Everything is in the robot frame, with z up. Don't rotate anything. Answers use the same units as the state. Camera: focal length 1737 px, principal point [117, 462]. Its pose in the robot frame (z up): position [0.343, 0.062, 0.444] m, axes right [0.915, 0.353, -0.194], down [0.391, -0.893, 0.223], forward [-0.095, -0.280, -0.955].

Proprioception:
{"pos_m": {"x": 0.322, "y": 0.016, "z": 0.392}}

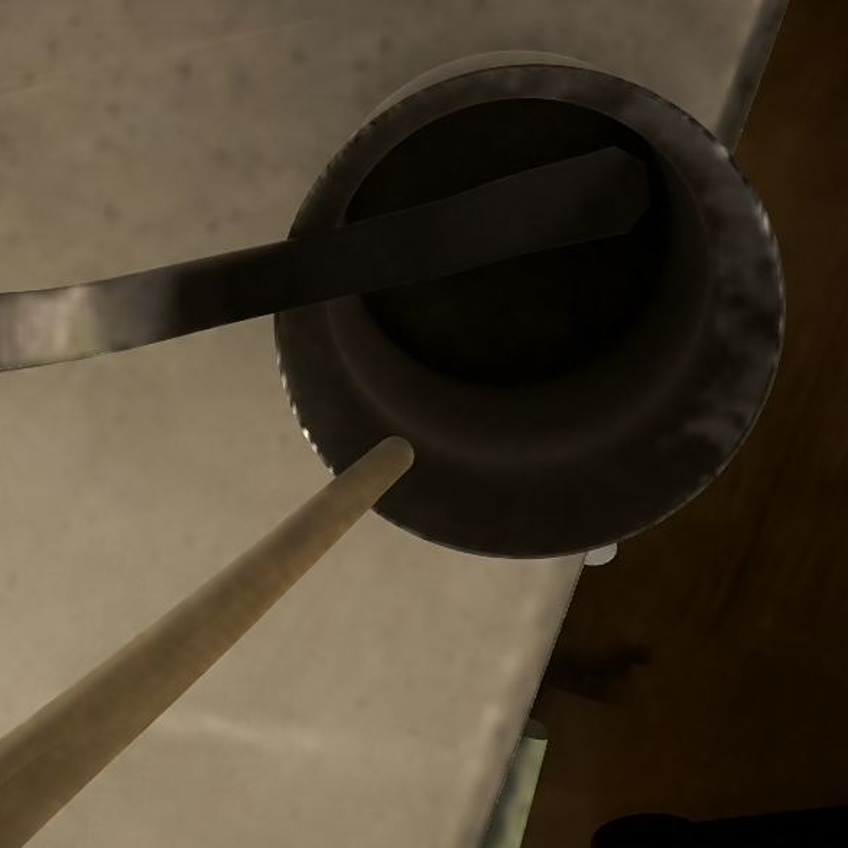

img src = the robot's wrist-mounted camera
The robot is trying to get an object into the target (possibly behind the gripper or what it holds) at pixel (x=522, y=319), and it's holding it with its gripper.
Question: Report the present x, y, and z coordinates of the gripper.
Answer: {"x": 0.322, "y": 0.016, "z": 0.392}
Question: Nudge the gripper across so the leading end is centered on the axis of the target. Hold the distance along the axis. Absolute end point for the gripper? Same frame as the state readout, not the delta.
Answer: {"x": 0.333, "y": 0.040, "z": 0.392}
